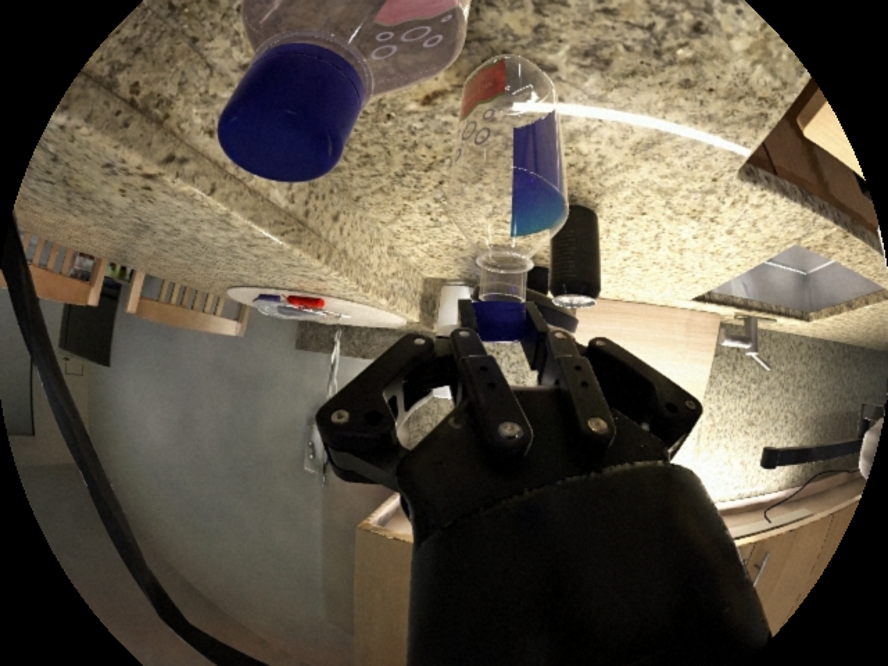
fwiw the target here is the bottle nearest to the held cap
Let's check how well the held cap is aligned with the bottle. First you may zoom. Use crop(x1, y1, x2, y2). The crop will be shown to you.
crop(430, 240, 570, 380)
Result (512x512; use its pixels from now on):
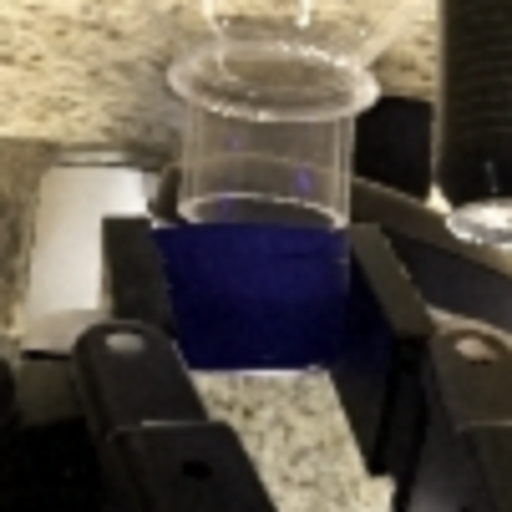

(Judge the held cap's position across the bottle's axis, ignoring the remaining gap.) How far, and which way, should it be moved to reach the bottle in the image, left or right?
2.2 mm right

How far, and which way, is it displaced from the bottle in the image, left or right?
2.2 mm left

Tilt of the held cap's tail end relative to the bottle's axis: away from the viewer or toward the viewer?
Away

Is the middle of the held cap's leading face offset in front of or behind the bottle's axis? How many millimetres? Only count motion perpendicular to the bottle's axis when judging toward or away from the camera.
Can't tell exactly from this view: somewhere between 5.0 mm in front and 8.0 mm behind. A closer look or another angle would help.

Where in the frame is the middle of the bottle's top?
x=262, y=217

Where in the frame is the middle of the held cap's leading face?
x=246, y=233

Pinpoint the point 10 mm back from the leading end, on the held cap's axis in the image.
x=245, y=302

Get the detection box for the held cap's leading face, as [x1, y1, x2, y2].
[144, 222, 348, 243]

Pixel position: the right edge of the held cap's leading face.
x=348, y=236

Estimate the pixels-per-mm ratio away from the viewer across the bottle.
1.6

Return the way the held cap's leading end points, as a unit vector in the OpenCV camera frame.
[0.03, -1.00, 0.00]

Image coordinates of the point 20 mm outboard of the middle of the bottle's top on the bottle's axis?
x=250, y=352

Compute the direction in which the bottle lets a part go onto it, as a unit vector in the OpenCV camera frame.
[0.11, -0.99, 0.12]

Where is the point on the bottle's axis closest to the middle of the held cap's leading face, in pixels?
x=260, y=238

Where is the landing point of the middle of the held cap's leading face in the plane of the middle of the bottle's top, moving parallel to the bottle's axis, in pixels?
x=248, y=213
